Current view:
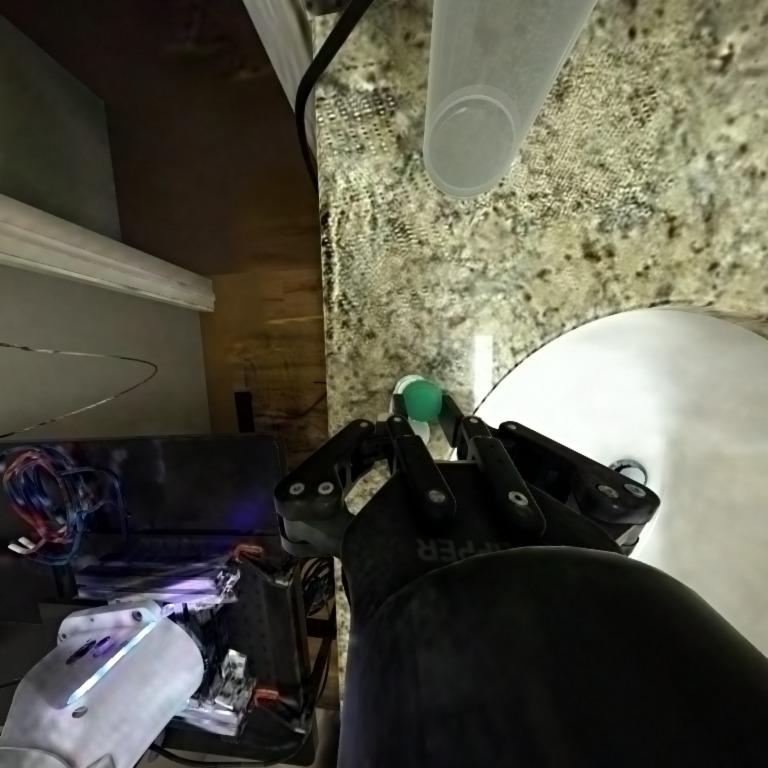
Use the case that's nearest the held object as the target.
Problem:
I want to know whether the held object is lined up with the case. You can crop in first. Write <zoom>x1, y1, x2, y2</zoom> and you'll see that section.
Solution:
<zoom>380, 340, 480, 440</zoom>
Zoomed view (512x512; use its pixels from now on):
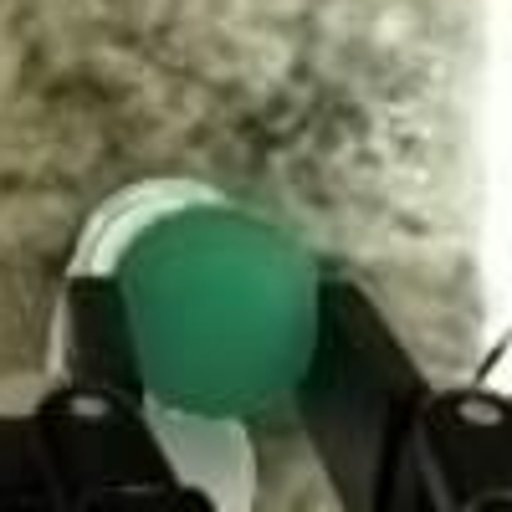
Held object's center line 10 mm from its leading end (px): [217, 326]
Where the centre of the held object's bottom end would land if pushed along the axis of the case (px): [206, 300]
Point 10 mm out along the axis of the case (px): [170, 287]
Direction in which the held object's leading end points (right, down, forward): [0.04, -0.21, 0.98]
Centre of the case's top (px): [169, 277]
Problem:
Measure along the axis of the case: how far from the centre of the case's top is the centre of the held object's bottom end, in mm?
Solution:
Hard to tell when looking along the axis: probably 0 to 8 mm. A look from the side would help.
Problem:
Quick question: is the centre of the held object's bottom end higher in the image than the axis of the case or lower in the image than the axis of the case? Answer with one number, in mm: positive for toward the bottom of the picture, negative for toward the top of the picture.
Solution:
3.4
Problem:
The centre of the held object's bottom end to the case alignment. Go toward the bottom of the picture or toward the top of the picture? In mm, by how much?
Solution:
Up, 3.4 mm
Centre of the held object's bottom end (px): [208, 306]
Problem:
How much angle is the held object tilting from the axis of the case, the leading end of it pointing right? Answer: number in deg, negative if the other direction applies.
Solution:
-4
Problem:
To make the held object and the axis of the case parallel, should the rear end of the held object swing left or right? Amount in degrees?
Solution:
Left, 4°
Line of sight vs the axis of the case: 9°
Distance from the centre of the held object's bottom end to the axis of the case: 6.7 mm
